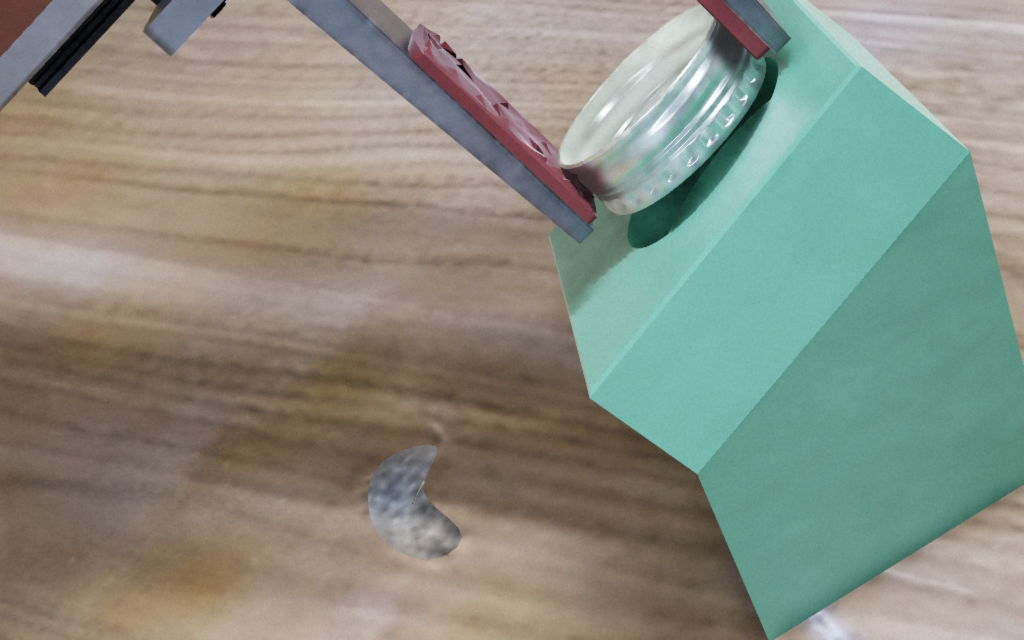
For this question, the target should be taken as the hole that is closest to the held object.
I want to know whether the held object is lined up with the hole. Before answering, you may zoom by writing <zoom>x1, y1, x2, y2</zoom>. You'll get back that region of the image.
<zoom>530, 0, 900, 370</zoom>
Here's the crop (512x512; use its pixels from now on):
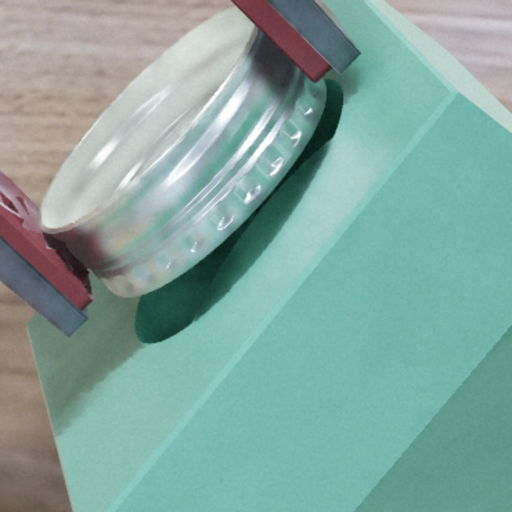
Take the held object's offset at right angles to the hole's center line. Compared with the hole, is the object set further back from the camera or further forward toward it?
Further back
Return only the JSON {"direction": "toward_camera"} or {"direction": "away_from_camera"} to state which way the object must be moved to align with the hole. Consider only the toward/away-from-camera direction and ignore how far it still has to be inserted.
{"direction": "toward_camera"}
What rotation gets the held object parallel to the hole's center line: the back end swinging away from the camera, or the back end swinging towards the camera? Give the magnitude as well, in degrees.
1° away
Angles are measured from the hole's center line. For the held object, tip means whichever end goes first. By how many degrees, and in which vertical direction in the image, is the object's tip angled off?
7° down
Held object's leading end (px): x=220, y=189
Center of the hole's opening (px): x=236, y=211
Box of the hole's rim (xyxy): [135, 79, 343, 342]
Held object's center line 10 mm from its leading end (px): x=165, y=136
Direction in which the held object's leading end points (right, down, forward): [0.71, 0.65, 0.27]
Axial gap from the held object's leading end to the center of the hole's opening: 2.4 mm
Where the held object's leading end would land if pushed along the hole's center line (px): x=234, y=200
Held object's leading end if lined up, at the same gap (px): x=222, y=199
